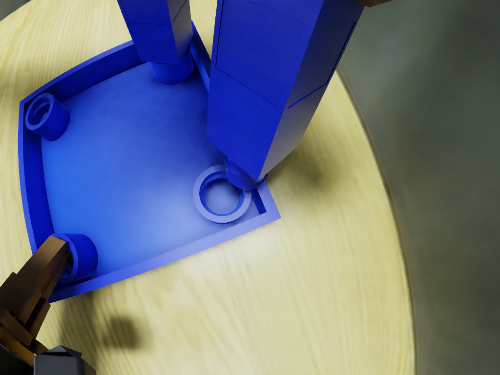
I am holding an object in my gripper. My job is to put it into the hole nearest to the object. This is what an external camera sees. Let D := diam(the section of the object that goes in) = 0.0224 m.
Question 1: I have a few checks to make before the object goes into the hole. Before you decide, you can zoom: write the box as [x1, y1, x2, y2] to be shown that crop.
[130, 0, 410, 280]
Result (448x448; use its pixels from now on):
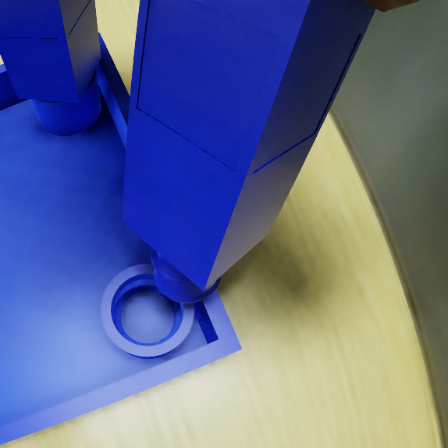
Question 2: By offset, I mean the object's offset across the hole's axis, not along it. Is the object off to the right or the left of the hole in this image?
The right
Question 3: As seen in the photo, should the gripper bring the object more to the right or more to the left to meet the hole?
It should bring it more to the left.
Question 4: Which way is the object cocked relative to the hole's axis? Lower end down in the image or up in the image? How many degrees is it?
20° down
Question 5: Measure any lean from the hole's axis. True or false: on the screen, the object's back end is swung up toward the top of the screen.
True
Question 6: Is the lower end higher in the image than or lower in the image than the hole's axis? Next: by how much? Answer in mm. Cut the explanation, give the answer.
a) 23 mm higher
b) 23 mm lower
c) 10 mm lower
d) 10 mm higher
d
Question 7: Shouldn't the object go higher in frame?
No
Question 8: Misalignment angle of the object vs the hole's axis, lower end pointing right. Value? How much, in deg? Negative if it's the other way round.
-4
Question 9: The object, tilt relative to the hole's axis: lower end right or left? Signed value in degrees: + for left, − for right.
4
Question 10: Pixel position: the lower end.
(184, 277)
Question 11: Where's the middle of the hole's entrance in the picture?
(147, 309)
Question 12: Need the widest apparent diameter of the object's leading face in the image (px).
61
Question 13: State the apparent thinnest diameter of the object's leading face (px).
51
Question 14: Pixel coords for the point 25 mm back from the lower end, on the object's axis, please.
(198, 227)
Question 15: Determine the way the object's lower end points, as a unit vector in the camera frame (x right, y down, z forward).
[-0.17, 0.50, 0.85]
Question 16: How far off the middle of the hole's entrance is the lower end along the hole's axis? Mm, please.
Hard to tell when looking along the axis: roughly 0 to 7 mm. A side view would help.
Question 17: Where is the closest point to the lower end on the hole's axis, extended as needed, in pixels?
(147, 306)
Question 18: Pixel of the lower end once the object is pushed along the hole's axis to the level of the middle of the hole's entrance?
(182, 281)
